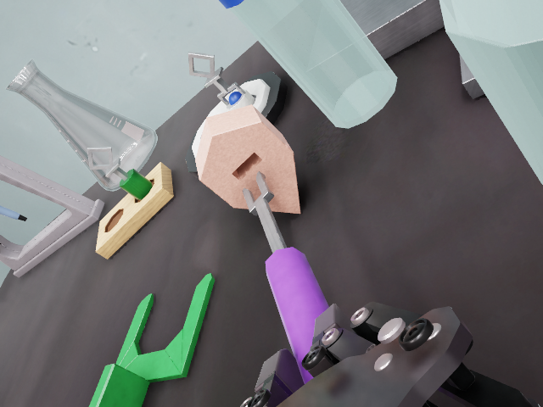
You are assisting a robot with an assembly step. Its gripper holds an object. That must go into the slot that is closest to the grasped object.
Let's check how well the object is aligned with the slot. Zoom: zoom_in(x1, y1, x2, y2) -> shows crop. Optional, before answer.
zoom_in(200, 130, 300, 230)
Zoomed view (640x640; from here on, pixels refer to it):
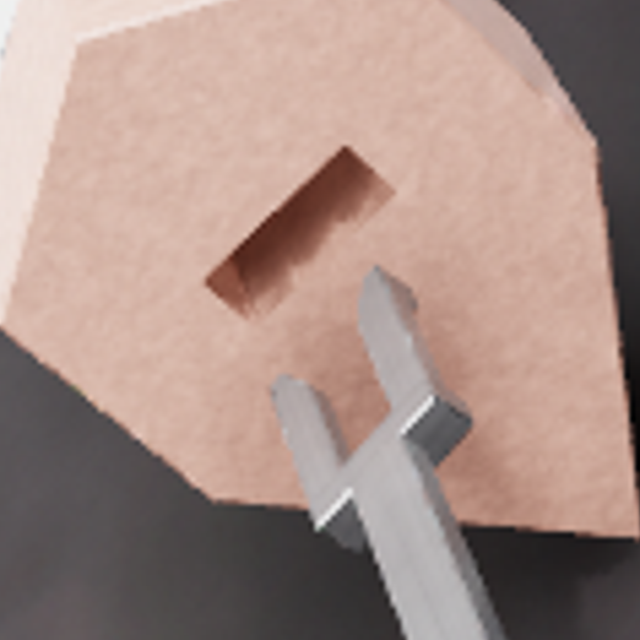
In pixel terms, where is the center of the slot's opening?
(299, 237)
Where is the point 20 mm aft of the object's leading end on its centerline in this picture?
(389, 462)
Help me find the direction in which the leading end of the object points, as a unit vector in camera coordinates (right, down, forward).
[-0.22, -0.51, 0.83]
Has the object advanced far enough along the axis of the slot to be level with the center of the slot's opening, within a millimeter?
No
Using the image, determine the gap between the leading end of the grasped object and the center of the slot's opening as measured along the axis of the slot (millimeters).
2.9 mm
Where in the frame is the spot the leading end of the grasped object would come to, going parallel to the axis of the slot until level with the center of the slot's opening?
(332, 321)
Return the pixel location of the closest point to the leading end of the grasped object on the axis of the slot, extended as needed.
(305, 253)
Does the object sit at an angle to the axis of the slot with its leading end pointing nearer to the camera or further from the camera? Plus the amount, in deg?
0°
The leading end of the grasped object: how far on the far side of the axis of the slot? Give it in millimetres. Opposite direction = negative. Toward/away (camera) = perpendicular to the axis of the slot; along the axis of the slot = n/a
8.4
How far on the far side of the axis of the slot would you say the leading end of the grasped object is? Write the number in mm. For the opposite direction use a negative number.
8.4
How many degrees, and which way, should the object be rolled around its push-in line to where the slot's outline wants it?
7° clockwise.
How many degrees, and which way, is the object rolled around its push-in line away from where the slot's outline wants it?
7° counterclockwise.
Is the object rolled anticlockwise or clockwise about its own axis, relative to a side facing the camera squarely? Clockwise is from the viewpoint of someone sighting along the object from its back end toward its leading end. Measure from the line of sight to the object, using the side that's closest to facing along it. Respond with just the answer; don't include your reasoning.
Anticlockwise
